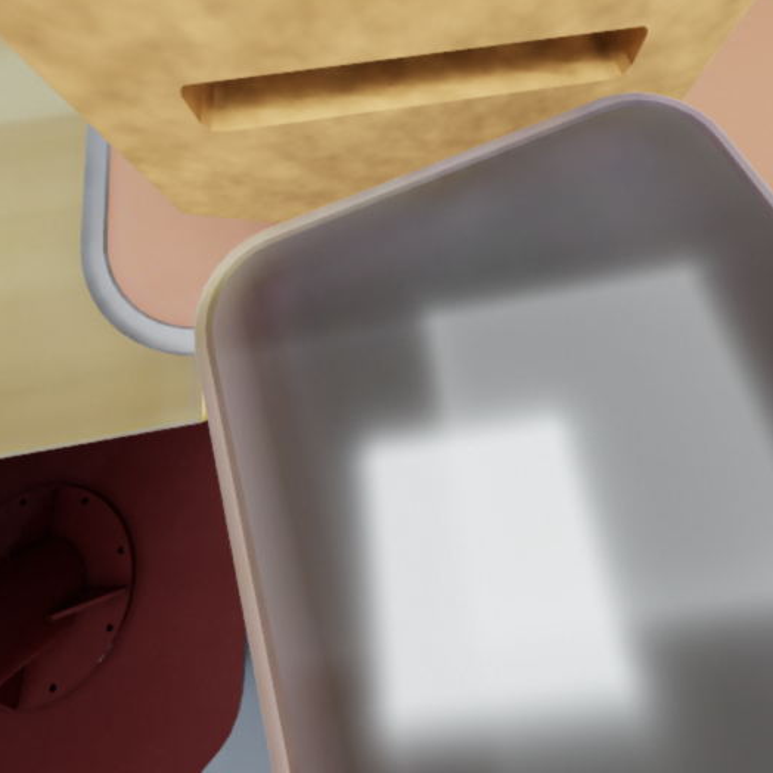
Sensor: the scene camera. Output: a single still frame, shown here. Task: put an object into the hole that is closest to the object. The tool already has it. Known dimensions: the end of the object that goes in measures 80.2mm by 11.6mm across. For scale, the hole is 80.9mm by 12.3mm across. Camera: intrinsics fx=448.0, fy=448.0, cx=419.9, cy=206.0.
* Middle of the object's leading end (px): [438, 173]
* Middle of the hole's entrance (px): [421, 81]
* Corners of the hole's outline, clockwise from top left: [175, 86], [652, 25], [625, 77], [208, 133]
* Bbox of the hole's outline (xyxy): [175, 25, 652, 133]
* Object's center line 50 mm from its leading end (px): [605, 527]
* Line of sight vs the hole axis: 46°
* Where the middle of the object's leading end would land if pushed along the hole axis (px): [419, 82]
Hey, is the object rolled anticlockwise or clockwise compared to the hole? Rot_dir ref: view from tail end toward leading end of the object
Anticlockwise
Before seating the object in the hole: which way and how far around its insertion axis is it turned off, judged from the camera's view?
counterclockwise 5°
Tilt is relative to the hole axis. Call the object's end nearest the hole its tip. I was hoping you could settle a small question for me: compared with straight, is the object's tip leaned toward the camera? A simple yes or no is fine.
Yes
